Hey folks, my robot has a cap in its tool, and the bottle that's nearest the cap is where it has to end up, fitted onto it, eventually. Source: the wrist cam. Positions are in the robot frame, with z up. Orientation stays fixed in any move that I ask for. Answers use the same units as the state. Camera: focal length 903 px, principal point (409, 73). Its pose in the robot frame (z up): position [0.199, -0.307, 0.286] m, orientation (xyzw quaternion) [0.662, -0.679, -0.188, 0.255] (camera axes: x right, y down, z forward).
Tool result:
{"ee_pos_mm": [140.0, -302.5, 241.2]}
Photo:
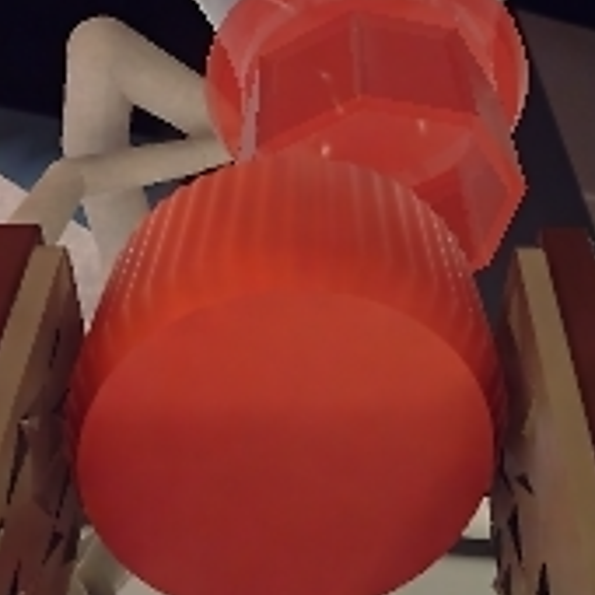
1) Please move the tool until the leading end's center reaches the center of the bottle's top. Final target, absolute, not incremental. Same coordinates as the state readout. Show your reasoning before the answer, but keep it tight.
Now at [140.0, -302.5, 241.2]
Move by [5.7, -7.7, -6.6]
x: 140.0 + 5.7 = 145.7
y: -302.5 - 7.7 = -310.2
z: 241.2 - 6.6 = 234.6
So: [145.7, -310.2, 234.6]

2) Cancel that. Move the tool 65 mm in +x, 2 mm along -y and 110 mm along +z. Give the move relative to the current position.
[65.0, -2.0, 110.0]
